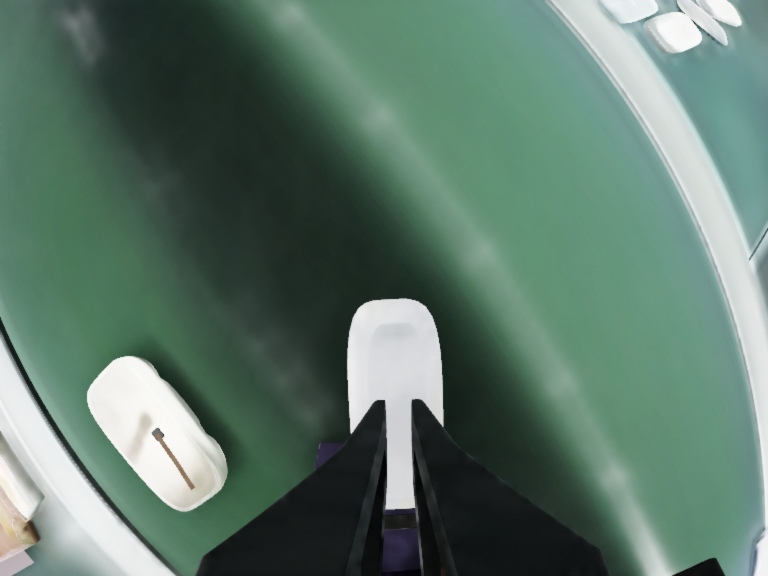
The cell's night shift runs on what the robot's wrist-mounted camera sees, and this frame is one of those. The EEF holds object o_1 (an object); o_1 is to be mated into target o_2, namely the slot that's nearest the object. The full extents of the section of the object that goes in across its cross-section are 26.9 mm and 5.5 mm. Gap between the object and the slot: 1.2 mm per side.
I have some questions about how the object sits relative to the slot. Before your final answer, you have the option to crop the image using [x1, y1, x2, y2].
[250, 256, 570, 576]
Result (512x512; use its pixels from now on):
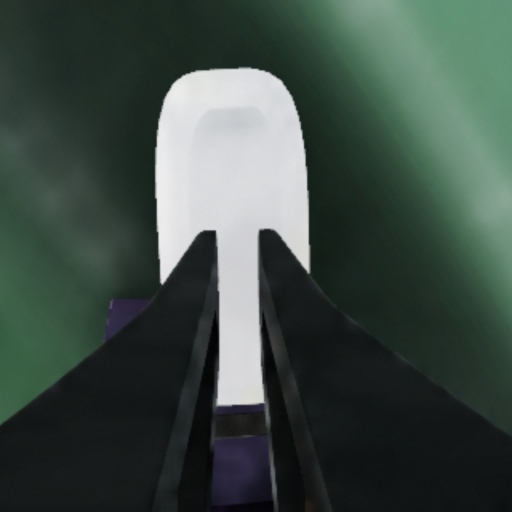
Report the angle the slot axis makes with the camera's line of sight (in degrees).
53
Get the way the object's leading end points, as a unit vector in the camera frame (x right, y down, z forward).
[0.03, 1.00, -0.05]
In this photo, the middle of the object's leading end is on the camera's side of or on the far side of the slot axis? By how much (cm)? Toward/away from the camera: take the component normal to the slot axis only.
0.30 cm to the far side
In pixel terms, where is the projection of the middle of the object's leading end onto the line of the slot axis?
(241, 410)
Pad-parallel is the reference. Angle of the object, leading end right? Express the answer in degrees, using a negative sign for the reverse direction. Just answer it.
0
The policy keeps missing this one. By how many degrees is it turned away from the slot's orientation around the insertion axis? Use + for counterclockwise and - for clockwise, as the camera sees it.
-5°
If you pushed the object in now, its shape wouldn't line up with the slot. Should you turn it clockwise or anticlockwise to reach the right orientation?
Turn it anticlockwise.
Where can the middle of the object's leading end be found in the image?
(238, 402)
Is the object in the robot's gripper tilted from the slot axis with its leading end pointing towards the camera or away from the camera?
Towards
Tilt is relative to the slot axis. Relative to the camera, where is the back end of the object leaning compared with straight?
Away from the camera
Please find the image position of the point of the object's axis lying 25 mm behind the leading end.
(235, 294)
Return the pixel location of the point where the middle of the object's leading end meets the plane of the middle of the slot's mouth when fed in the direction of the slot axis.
(238, 416)
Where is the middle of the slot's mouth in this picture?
(241, 424)
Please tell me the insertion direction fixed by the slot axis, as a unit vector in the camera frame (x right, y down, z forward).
[0.03, 1.00, 0.03]
